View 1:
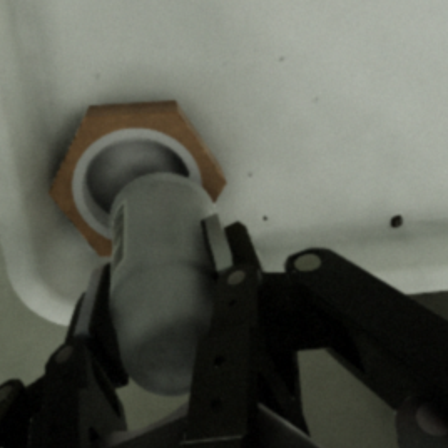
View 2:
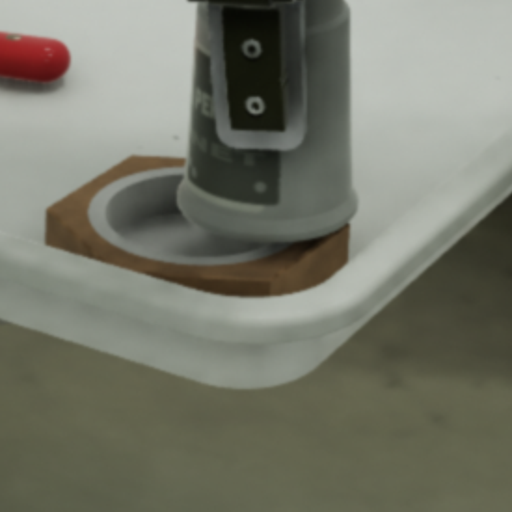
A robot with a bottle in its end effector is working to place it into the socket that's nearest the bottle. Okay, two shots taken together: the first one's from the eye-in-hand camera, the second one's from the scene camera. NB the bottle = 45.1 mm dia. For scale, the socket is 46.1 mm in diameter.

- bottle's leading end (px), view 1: (162, 220)
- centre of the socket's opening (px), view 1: (136, 188)
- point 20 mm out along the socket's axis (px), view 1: (135, 214)
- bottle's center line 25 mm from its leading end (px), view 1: (165, 256)
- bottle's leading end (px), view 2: (267, 204)
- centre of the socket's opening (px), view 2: (197, 214)
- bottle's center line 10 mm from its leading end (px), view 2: (268, 167)
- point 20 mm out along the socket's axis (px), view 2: (200, 141)
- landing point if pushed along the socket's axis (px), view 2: (267, 214)
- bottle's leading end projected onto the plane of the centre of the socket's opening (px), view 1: (162, 216)

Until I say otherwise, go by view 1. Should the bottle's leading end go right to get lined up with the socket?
no

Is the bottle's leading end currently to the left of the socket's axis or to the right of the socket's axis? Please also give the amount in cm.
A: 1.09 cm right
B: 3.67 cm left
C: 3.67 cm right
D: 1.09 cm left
A

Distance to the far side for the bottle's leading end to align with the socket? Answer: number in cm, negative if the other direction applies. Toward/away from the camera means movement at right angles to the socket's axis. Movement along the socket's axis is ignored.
-1.33

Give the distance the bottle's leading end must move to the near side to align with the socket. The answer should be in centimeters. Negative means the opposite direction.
1.33

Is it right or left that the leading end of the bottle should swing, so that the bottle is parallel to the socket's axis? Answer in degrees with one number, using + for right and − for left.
0

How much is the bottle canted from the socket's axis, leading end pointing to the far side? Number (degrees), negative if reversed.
1

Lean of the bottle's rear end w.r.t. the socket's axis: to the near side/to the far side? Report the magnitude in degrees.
1° to the near side
